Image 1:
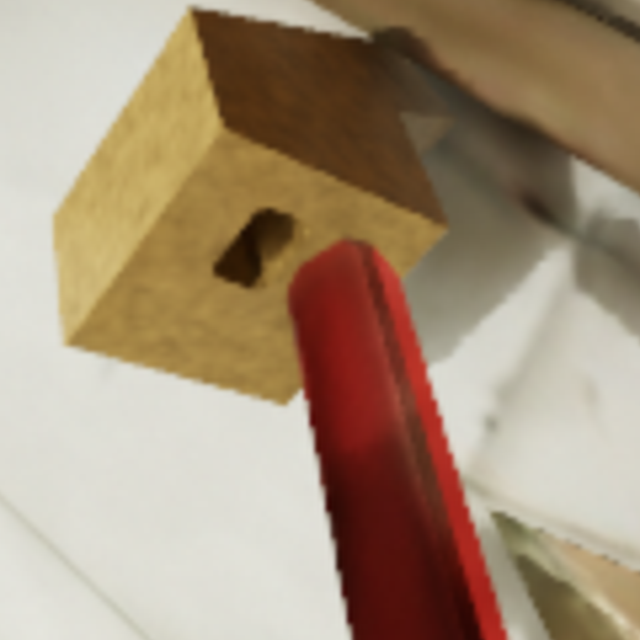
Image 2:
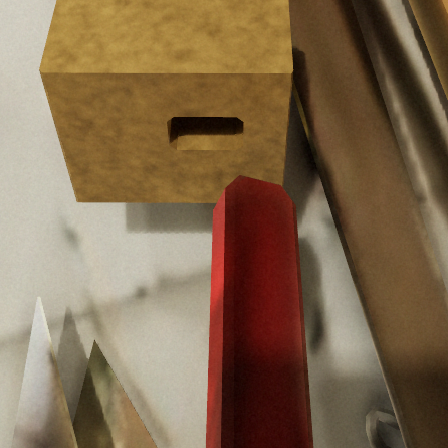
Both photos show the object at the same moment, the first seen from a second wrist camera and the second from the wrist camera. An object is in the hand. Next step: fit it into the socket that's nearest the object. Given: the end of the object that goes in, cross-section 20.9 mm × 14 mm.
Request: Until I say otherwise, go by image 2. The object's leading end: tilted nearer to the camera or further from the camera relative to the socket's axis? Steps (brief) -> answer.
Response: If it were straight, the object would be seen about 55° from end-on
It's seen about 49° from end-on
Its rear end leans 55 - 49 = 6° nearer to the camera, so its leading end points further from the camera
=> further

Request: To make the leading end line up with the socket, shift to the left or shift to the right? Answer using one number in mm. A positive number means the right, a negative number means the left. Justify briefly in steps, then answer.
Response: Leading end at (254, 191), socket at (205, 133)
Gap along the axis ≈ 16.1 mm
Pushed straight in, it lands at (253, 146)
Its miss has a component of 47.9 px to the right
Scale that way ≈ 3.41 px/mm
Offset = 47.9 / 3.41 = 14.0 mm
=> -14.0

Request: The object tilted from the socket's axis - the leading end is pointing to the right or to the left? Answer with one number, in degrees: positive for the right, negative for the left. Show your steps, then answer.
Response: Leading end at (254, 191)
50 mm back along its center line: (255, 356)
If it were straight, that would be at (257, 365)
The difference has a component of 2.1 px to the left
At about 4.27 px/mm, that's 2.1 / 4.27 = 0.5 mm
Its rear end leans asin(0.5 / 50) = 1° that way, so its leading end points to the right
=> 1

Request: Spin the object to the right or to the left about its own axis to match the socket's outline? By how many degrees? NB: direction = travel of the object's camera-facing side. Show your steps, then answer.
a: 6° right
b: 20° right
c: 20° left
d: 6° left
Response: Across its leading end, its midline runs from (230, 185) to (277, 196)
Matched to the socket, that would run from (228, 190) to (279, 191)
So it's rolled about 20° to the right
=> c

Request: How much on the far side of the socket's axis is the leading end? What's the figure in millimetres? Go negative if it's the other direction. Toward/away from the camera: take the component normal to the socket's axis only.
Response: 5.6

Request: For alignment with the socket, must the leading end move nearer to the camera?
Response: yes
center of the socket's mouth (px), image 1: (262, 250)
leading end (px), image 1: (337, 265)
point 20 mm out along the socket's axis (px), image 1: (280, 316)
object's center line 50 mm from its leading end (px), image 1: (381, 456)
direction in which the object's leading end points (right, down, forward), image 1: [-0.17, -0.69, 0.70]
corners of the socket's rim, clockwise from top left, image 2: (166, 116), (243, 116), (243, 150), (169, 149)
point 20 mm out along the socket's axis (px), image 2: (203, 190)
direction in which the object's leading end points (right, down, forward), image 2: [0.00, -0.69, 0.72]
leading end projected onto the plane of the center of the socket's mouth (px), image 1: (320, 214)
